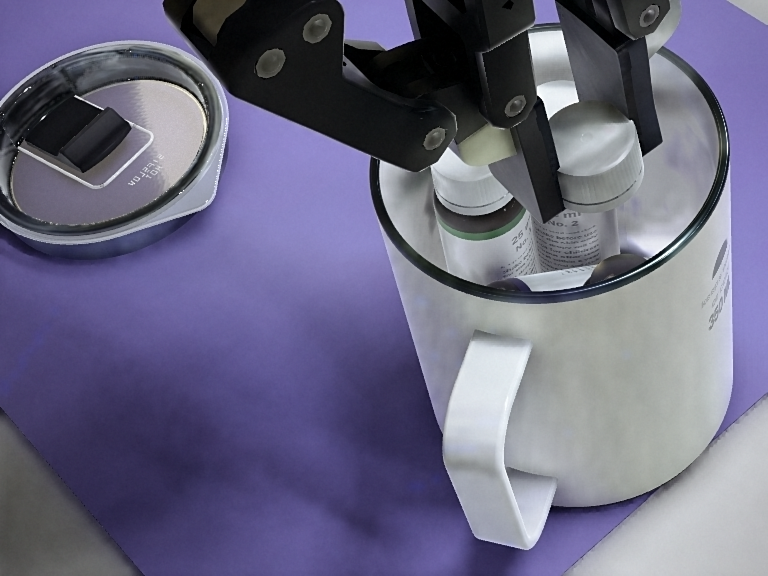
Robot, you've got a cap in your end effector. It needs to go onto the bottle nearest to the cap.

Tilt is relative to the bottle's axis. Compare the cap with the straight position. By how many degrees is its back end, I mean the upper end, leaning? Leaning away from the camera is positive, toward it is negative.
-2°

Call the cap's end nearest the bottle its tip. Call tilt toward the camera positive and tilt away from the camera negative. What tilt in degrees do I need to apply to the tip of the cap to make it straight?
+2°

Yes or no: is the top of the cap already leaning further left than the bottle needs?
yes

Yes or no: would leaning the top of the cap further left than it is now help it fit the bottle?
no

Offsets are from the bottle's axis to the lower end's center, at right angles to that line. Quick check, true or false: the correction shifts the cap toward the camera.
True

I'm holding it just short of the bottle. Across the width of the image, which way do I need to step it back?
To the right.

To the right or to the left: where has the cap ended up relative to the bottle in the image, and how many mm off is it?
To the left, 3.9 mm
